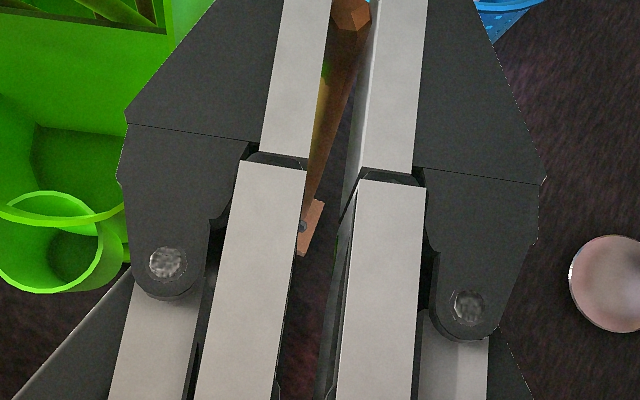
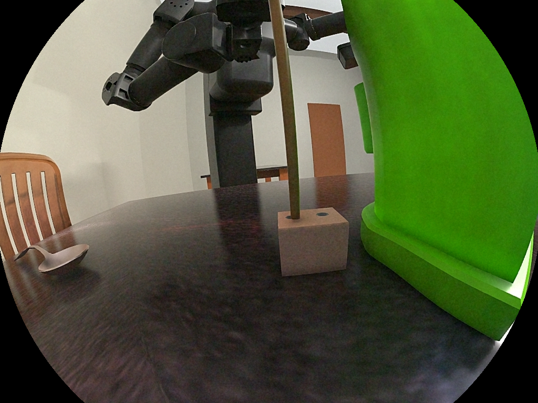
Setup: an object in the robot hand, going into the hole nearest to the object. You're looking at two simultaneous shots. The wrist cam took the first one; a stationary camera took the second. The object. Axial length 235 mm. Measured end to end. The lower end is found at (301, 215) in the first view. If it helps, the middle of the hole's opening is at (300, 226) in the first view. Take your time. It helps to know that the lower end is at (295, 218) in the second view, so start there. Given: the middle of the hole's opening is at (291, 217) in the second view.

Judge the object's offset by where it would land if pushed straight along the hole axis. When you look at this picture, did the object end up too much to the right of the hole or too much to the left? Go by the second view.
right
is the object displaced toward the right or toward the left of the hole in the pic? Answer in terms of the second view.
toward the right
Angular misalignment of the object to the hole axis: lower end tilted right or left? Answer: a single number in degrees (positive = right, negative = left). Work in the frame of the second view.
-1
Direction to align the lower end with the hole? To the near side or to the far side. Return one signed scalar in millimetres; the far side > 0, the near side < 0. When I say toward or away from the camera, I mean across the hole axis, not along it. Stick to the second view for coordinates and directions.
5
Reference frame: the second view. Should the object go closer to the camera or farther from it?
Farther
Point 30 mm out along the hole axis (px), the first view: (303, 219)
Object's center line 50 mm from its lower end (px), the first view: (305, 200)
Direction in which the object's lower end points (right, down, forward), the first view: [-0.06, 0.15, 0.99]
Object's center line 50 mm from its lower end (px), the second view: (288, 110)
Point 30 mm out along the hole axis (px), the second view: (287, 155)
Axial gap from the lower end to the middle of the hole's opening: 1 mm
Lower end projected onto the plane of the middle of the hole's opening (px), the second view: (295, 219)
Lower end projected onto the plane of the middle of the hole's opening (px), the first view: (301, 215)
